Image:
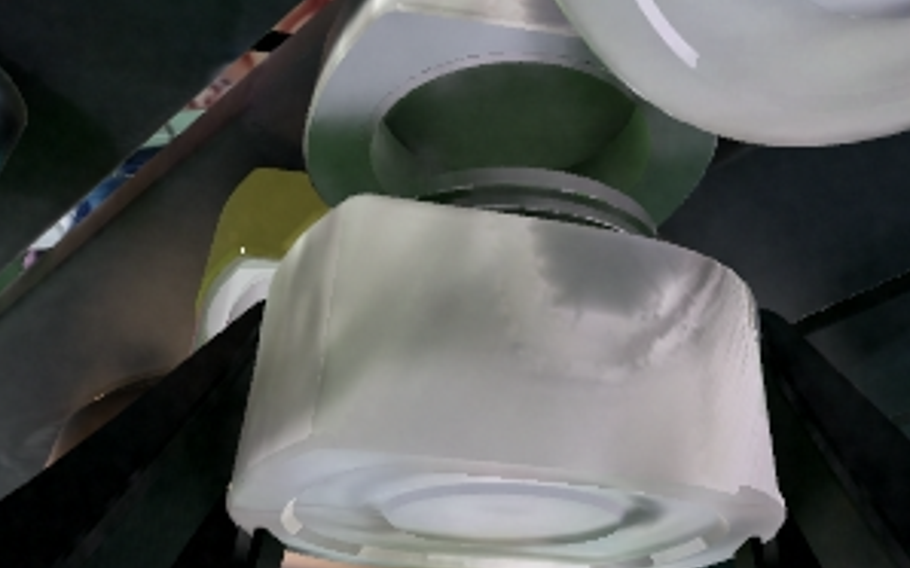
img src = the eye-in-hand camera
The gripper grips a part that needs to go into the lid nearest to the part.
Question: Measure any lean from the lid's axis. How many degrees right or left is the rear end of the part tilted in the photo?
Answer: 4.0° left.

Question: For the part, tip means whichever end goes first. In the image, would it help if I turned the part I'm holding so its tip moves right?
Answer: No

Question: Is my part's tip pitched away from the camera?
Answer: No.
